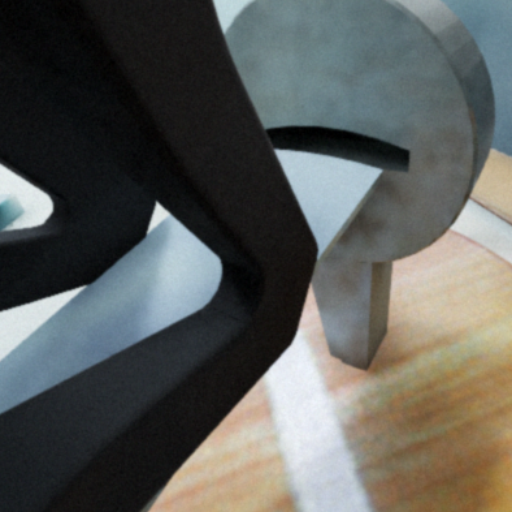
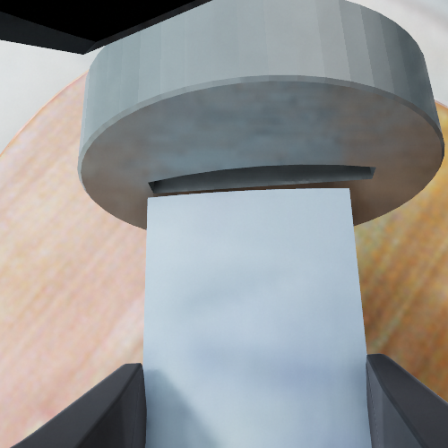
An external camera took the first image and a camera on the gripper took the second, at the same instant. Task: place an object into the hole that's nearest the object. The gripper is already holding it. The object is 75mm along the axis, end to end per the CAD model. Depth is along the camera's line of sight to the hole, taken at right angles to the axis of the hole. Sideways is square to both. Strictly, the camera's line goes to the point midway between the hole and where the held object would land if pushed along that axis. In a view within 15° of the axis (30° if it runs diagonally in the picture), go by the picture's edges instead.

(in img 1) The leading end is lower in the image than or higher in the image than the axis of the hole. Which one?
lower

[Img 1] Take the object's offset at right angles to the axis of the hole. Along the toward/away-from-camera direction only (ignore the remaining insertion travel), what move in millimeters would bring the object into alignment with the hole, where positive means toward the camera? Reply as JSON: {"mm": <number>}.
{"mm": 3.9}

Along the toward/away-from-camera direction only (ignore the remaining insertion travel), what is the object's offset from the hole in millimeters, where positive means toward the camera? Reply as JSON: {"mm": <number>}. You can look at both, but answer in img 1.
{"mm": -3.9}

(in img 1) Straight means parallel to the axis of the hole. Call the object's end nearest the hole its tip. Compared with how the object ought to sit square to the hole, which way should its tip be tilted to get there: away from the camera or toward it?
Away from the camera

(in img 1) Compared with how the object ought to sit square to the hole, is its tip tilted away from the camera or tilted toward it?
Toward it

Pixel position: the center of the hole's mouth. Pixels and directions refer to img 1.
(319, 144)

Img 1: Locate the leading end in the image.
(307, 159)

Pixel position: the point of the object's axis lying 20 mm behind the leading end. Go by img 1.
(251, 218)

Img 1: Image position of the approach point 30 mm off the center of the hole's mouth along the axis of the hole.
(222, 218)

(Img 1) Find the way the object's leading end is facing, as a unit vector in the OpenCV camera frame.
[0.52, -0.59, 0.61]

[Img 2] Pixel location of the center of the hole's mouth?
(262, 176)

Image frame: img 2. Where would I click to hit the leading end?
(248, 193)

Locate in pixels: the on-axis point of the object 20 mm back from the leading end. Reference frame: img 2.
(253, 319)

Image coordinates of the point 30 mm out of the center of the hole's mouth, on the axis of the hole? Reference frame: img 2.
(274, 369)

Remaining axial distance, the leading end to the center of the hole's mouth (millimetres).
1.5 mm

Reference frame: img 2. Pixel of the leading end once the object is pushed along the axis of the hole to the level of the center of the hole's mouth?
(247, 185)

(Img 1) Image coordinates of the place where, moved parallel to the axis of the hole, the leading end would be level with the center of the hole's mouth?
(311, 156)
